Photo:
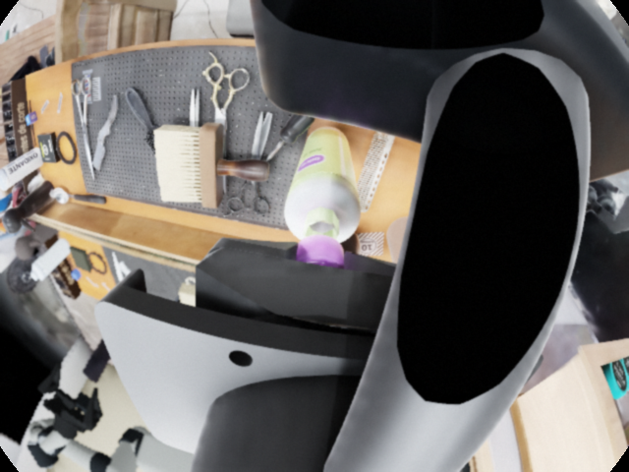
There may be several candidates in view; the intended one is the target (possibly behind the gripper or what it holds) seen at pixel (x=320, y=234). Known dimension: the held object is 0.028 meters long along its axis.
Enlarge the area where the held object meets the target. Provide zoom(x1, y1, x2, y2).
zoom(280, 190, 380, 290)
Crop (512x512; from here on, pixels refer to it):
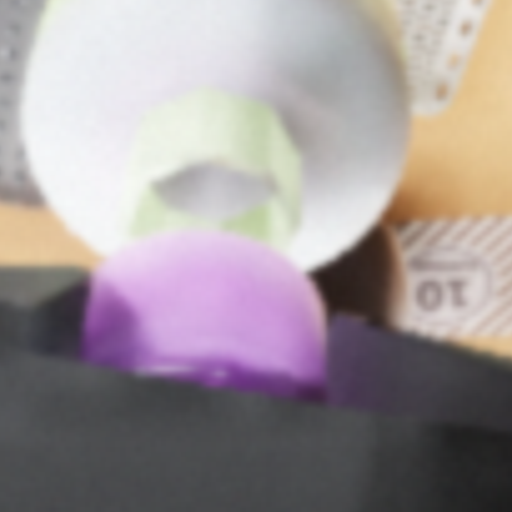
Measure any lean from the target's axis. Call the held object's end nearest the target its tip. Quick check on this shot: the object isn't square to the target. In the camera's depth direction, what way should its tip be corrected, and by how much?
Away from the camera, 7°
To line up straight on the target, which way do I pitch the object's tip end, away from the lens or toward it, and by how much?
Away from the lens, 7°
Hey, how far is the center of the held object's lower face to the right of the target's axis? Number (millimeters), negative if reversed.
-0.1
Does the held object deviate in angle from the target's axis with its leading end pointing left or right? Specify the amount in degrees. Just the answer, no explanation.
1° left
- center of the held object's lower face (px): (201, 315)
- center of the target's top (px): (208, 228)
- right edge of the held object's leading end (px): (324, 323)
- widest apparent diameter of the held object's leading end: 247 px
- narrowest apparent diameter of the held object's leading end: 171 px
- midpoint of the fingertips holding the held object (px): (200, 347)
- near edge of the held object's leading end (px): (208, 223)
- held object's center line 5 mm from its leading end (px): (198, 348)
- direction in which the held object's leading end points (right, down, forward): [0.06, -0.68, 0.73]
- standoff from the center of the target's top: 15.9 mm
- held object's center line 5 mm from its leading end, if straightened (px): (198, 344)
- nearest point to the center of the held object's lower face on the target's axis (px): (201, 312)
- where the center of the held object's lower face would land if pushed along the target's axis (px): (207, 231)
